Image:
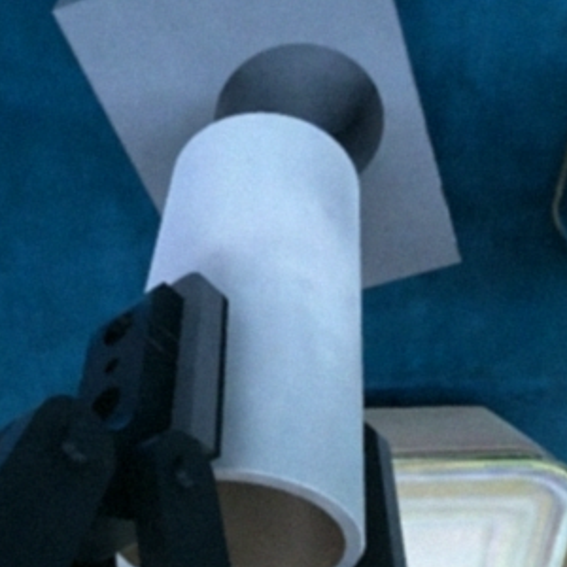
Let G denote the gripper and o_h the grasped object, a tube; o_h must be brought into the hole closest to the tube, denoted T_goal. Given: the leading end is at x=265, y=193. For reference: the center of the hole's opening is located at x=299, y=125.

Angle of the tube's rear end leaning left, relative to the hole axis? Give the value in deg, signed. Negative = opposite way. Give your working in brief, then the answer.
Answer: Leading end at x=265, y=193
50 mm back along its center line: x=249, y=341
If it were straight, that would be at x=263, y=321
The difference has a component of 14.0 px left
At about 4.85 px/mm, that's 14.0 / 4.85 = 2.9 mm
Its rear end leans asin(2.9 / 50) = 3° that way, so its leading end points right
Answer: +3
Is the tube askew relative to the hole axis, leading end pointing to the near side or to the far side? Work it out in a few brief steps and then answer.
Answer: If it were straight, the tube would be seen about 31° from end-on
It's seen about 38° from end-on
Its rear end leans 38 - 31 = 7° to the far side, so its leading end points to the near side
Answer: Near side
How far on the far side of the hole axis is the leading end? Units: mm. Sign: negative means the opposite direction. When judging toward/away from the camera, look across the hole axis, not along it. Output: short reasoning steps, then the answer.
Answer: Leading end at x=265, y=193, hole at x=299, y=125
Gap along the axis ≈ 32.8 mm
Pushed straight in, it lands at x=267, y=131
Its miss has a component of 5.7 px to the far side
Scale that way ≈ 3.27 px/mm
Offset = 5.7 / 3.27 = 1.7 mm
Answer: +1.7
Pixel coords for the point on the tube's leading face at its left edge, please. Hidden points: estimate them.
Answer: x=172, y=190
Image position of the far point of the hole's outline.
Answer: x=299, y=199
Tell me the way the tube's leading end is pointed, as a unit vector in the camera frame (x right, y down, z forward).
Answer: [0.03, -0.73, 0.68]
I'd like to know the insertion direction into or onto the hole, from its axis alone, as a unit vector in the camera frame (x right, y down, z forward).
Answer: [-0.03, -0.65, 0.76]
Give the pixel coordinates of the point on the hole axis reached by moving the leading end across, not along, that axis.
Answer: x=302, y=186
